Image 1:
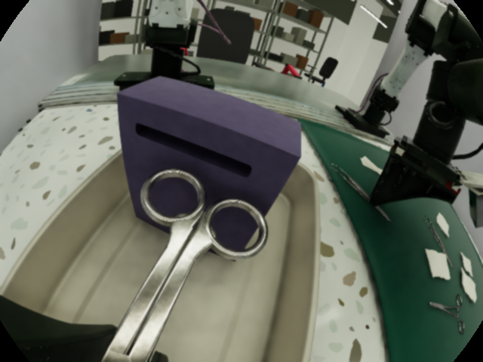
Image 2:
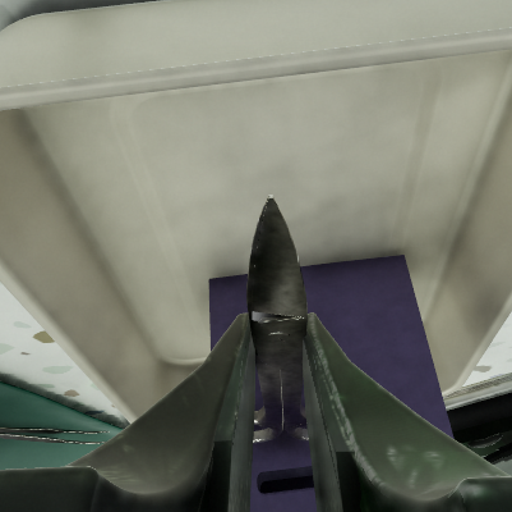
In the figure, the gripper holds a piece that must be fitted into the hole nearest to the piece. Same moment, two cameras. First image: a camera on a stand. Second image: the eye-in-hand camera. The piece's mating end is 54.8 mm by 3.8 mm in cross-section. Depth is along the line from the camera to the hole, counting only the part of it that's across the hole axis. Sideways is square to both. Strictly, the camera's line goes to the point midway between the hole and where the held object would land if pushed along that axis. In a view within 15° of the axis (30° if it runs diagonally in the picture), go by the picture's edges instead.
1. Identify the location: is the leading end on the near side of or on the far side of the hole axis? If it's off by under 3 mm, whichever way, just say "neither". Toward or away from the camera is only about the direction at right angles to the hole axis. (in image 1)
Far side
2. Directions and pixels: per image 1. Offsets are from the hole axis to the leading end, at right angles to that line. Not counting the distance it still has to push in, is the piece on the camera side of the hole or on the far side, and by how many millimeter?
On the far side, 6 mm.
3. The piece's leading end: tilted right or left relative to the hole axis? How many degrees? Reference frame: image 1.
1 deg right
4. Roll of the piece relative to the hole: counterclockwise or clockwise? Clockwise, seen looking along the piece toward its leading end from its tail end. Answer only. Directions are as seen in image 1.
Clockwise
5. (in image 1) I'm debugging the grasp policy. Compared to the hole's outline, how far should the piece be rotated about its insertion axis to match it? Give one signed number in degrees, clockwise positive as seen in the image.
-5°
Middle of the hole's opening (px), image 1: (187, 147)
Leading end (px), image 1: (218, 188)
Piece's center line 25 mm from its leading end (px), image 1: (193, 231)
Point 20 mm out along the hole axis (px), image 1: (160, 176)
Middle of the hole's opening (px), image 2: (340, 473)
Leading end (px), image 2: (284, 438)
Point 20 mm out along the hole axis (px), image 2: (343, 459)
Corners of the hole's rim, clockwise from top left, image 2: (256, 472), (421, 452), (426, 473), (257, 494)
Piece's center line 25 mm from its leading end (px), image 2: (283, 417)
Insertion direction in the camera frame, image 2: [0.04, 0.59, 0.80]
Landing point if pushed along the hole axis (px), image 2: (284, 440)
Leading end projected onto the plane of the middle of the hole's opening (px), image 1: (220, 184)
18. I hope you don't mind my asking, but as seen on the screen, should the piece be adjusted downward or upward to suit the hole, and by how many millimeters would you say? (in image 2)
Downward, 11 mm
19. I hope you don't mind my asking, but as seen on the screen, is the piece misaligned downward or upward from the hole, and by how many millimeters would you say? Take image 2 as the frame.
Upward, 11 mm
